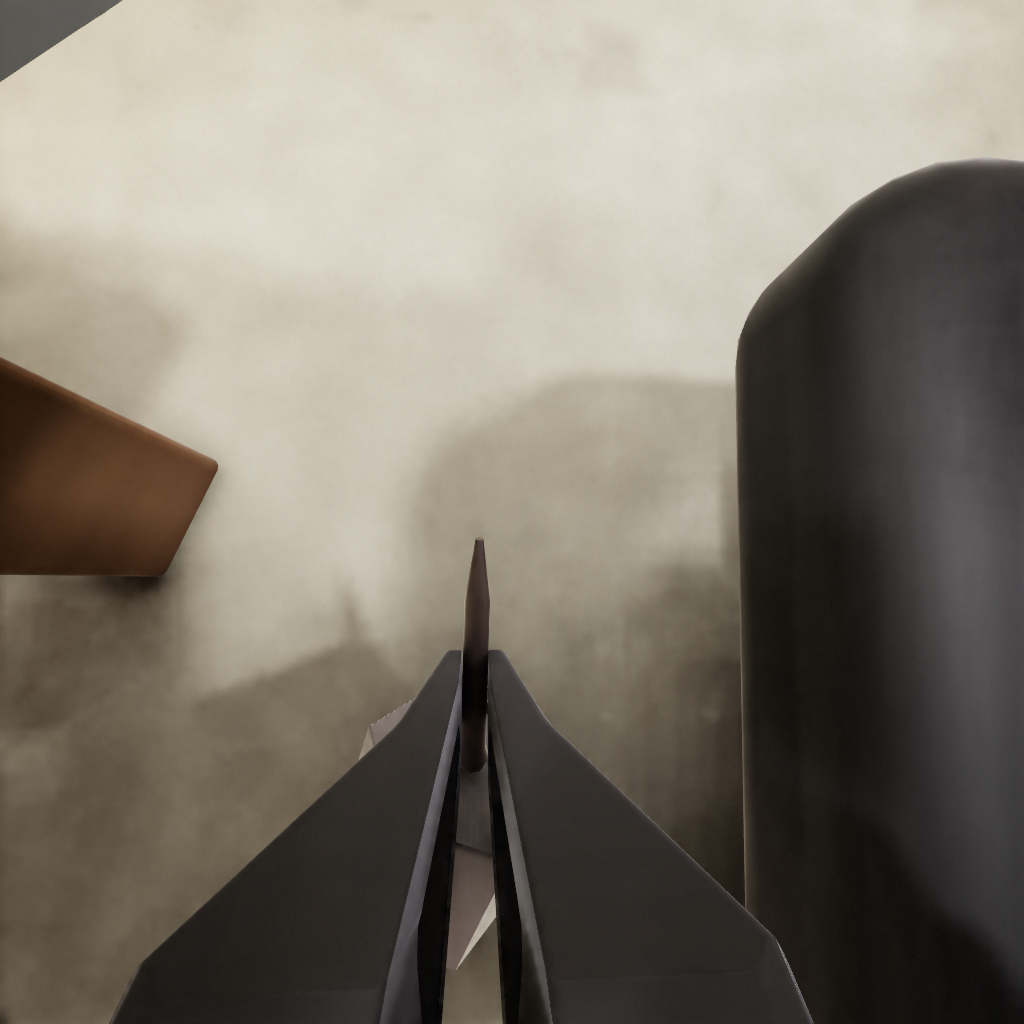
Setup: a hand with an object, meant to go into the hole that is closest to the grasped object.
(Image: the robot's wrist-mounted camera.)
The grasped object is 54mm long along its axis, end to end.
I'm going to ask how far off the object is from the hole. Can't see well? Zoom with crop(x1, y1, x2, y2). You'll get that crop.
crop(350, 600, 590, 840)
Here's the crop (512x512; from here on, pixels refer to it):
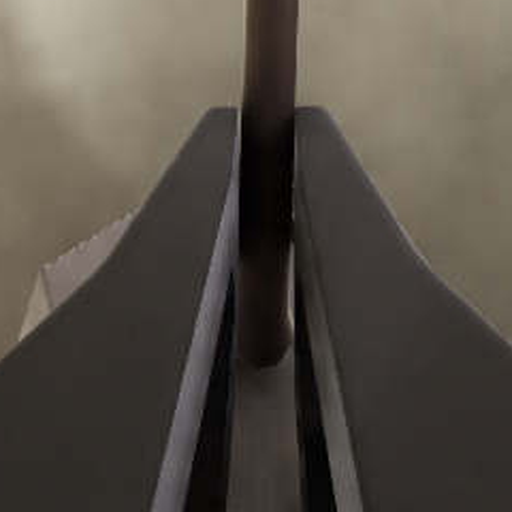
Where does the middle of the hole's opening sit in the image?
x=254, y=336
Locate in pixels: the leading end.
x=261, y=345
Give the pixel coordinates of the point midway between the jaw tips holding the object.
x=266, y=154
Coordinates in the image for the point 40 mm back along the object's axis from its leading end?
x=271, y=8
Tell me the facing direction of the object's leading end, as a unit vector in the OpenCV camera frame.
[-0.05, 0.94, 0.33]
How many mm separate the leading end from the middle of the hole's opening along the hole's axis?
3.3 mm
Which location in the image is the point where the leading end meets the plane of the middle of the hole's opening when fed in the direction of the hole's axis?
x=252, y=367
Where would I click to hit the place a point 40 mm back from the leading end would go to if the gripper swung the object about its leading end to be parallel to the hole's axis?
x=388, y=42
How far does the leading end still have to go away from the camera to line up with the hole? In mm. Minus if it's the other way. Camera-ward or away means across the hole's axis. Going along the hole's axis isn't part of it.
3.8
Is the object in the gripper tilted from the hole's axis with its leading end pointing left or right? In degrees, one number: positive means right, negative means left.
16
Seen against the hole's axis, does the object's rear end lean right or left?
Left
